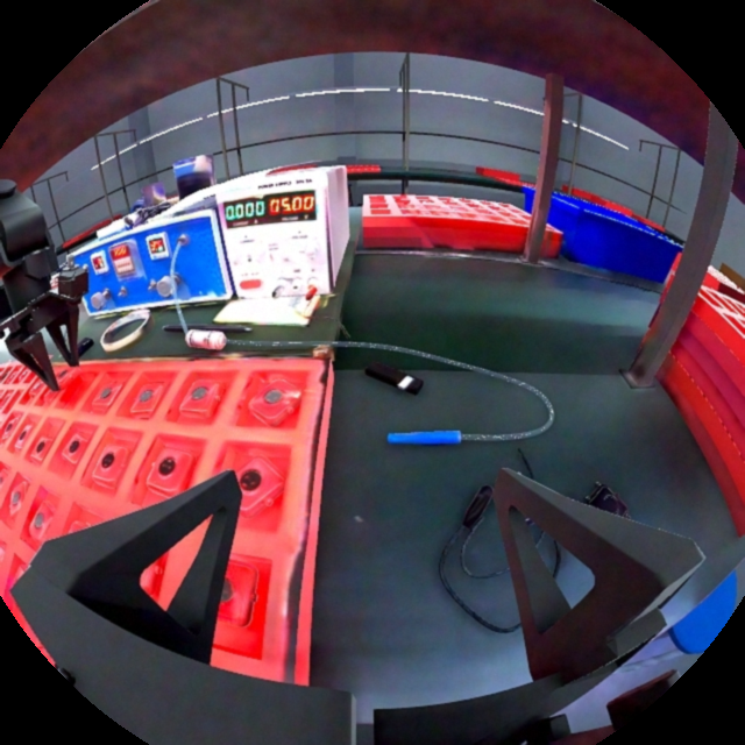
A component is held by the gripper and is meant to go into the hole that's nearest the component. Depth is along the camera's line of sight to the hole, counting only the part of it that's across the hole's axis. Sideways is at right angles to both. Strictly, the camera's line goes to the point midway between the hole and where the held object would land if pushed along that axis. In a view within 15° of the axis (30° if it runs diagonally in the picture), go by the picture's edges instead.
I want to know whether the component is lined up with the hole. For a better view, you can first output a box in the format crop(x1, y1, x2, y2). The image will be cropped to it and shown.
crop(20, 330, 140, 450)
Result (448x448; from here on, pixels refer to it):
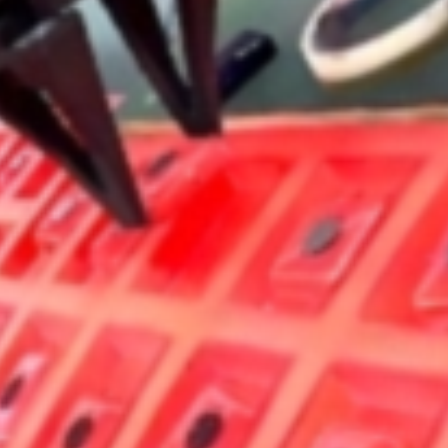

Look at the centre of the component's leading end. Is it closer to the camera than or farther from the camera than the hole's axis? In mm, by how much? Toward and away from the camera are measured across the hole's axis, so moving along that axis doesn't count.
Can't tell exactly from this view: probably between 8.0 mm closer and 8.0 mm farther. A closer look or another angle would help.

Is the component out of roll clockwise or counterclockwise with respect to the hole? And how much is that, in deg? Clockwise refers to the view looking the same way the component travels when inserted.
5 degrees counterclockwise

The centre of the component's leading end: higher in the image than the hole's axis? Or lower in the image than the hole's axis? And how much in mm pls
2.2 mm lower

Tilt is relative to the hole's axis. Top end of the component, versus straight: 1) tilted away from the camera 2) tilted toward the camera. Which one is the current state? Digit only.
1

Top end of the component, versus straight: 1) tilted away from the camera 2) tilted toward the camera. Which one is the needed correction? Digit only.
2

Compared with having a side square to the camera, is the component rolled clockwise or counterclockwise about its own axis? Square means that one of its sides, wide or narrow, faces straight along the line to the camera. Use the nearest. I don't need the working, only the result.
Counterclockwise

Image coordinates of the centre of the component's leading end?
(174, 192)

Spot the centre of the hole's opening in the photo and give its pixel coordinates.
(205, 226)

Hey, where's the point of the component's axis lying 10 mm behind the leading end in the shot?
(160, 166)

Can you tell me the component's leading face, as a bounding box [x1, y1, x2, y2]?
[114, 153, 235, 232]

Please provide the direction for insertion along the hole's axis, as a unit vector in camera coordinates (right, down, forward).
[0.01, 0.74, 0.67]

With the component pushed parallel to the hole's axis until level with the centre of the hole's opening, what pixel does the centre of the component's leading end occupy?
(198, 226)

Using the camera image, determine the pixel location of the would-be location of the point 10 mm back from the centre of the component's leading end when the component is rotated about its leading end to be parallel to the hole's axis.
(158, 169)
